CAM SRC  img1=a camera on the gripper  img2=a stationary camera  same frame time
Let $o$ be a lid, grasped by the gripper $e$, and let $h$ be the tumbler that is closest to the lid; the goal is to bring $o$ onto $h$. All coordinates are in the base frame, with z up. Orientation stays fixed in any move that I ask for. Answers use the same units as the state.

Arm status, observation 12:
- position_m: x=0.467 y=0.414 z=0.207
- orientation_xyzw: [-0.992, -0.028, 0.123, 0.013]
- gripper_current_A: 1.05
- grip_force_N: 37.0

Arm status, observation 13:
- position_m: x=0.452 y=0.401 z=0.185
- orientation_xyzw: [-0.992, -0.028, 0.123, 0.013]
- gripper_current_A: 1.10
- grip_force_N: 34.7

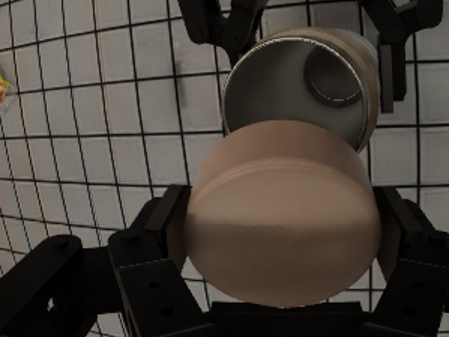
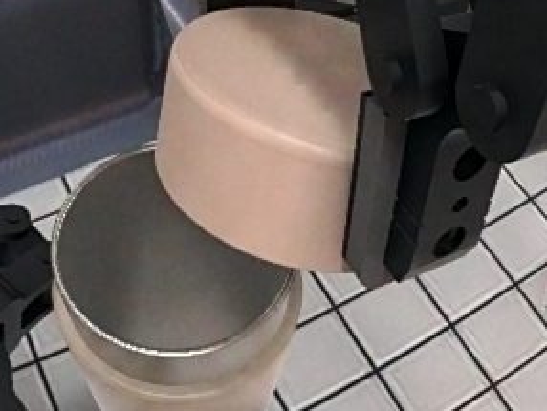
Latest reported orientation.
[-0.992, -0.028, 0.123, 0.013]

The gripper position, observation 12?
x=0.467 y=0.414 z=0.207
